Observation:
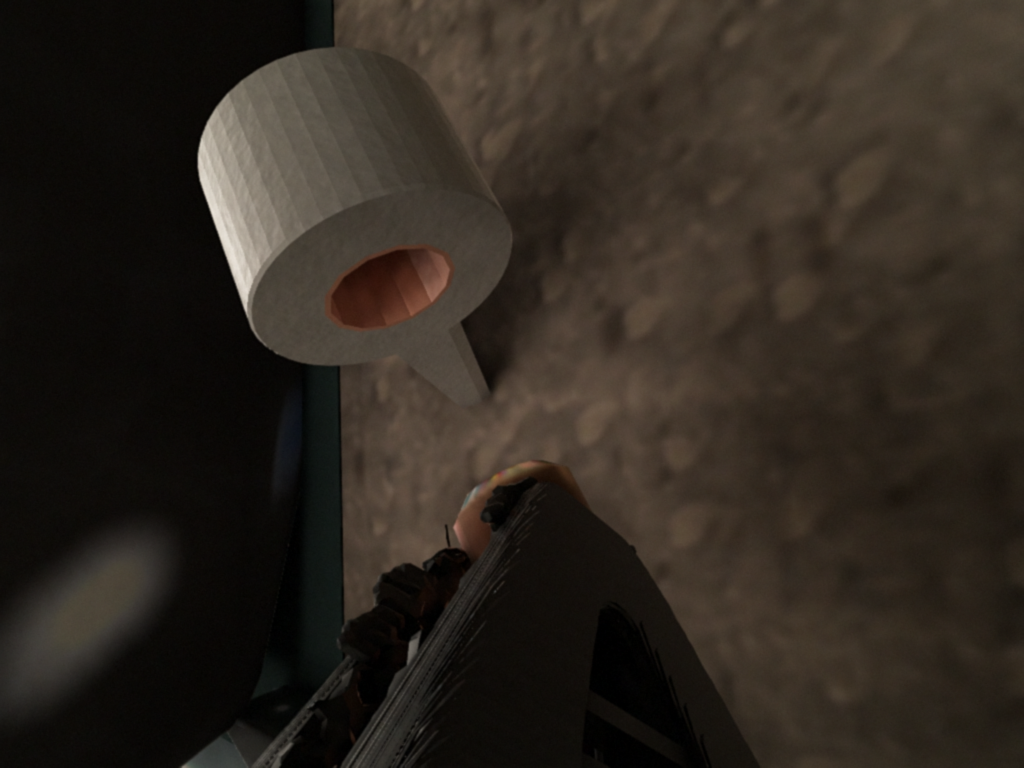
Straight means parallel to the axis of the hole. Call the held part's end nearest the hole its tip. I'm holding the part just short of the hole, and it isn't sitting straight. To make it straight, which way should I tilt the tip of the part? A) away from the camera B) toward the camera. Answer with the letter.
B
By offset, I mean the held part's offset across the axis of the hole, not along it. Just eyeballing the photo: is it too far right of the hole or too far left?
It's too far right.
